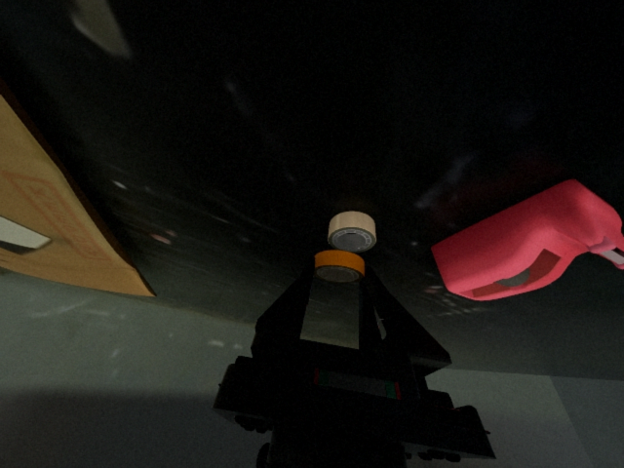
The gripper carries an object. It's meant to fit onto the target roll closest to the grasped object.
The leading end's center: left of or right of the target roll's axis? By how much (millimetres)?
10 mm left
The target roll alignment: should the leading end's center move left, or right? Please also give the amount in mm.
10 mm right
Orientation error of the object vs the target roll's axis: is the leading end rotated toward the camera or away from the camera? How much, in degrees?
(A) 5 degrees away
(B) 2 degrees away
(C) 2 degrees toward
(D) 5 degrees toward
D
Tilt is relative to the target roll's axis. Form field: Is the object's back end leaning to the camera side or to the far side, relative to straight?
The back end leans 5° to the far side.
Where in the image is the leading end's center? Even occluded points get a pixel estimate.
(338, 261)
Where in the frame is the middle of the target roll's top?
(351, 241)
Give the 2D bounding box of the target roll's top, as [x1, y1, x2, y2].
[328, 226, 375, 253]
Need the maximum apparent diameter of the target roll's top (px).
48
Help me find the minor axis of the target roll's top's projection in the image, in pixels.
26
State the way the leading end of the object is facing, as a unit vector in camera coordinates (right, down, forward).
[0.14, -0.85, 0.51]
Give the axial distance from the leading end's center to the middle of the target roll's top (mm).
20
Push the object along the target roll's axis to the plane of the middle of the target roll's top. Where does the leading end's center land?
(339, 242)
